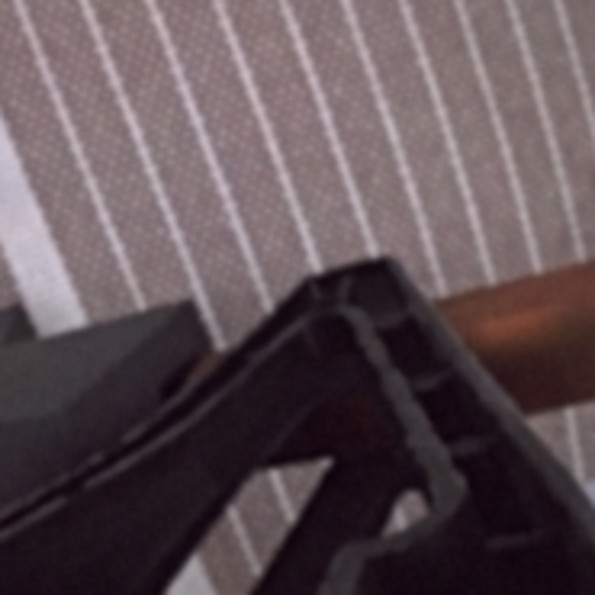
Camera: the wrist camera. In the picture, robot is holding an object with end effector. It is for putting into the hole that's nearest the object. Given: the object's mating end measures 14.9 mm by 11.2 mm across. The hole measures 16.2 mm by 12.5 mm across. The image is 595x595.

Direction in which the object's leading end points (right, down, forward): [-0.81, 0.22, 0.54]
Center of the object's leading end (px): (208, 416)
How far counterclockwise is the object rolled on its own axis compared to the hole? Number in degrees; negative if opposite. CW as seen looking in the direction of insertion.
12
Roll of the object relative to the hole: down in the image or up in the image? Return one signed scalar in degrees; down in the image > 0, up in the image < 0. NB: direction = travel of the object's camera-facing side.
12
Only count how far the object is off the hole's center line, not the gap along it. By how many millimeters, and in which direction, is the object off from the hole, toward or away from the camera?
1.7 mm toward the camera
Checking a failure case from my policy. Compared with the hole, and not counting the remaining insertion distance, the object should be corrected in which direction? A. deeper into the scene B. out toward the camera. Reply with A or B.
A
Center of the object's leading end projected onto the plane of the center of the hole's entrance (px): (193, 419)
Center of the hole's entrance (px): (200, 418)
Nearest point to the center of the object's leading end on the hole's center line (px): (215, 415)
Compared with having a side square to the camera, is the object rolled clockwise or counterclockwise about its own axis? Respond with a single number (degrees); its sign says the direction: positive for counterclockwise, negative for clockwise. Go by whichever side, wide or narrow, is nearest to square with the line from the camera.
35
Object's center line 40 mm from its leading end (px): (492, 359)
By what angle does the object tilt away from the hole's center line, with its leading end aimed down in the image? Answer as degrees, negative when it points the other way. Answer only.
1
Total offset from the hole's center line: 1.7 mm
